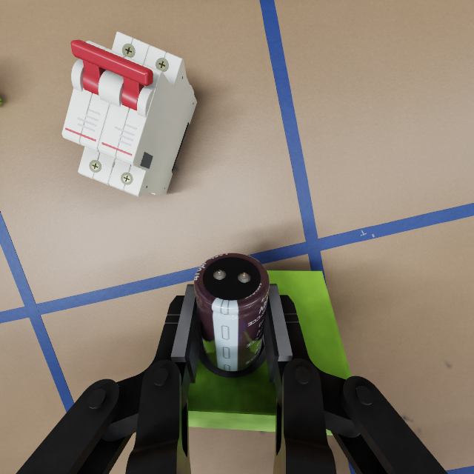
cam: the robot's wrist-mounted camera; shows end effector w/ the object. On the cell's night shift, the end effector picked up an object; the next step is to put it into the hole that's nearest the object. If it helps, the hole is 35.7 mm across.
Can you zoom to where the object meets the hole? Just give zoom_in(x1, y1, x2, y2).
zoom_in(130, 250, 330, 450)
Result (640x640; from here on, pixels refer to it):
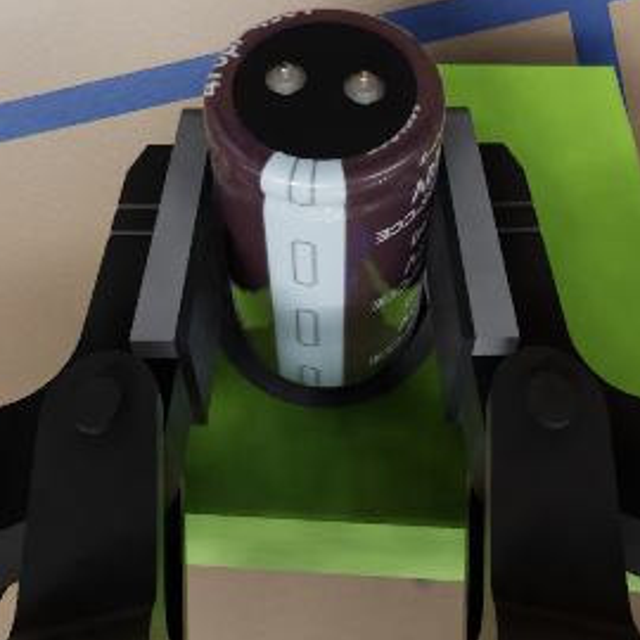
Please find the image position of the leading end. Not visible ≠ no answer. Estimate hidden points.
(327, 292)
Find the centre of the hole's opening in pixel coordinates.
(329, 269)
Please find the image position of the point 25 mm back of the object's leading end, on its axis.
(326, 203)
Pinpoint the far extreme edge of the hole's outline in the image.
(316, 179)
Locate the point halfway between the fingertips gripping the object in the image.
(326, 176)
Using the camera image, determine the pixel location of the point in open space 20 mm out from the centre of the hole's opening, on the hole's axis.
(321, 210)
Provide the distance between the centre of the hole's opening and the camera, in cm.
14.0 cm
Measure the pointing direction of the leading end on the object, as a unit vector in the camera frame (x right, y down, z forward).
[-0.01, 0.80, 0.60]
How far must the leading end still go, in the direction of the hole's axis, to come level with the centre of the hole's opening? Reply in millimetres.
1.7 mm
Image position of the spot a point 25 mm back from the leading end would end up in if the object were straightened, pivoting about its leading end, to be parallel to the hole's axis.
(316, 216)
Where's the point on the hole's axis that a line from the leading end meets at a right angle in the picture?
(328, 265)
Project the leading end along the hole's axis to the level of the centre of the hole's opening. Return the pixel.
(327, 297)
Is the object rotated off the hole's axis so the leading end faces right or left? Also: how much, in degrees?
Left, 4°
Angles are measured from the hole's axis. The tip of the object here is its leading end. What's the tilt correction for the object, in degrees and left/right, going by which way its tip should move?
4° right
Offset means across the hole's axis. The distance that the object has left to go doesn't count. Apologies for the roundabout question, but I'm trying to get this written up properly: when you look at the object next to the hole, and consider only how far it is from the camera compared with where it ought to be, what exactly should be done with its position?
Move it farther from the camera
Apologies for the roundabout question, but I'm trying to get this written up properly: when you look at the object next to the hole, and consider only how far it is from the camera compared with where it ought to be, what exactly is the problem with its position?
It's too close to the camera
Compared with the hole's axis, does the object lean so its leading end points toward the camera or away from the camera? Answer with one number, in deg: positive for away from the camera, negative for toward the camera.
-4
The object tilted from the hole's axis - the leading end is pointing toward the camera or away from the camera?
Toward
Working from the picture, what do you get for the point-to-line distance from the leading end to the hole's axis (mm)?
4.7 mm
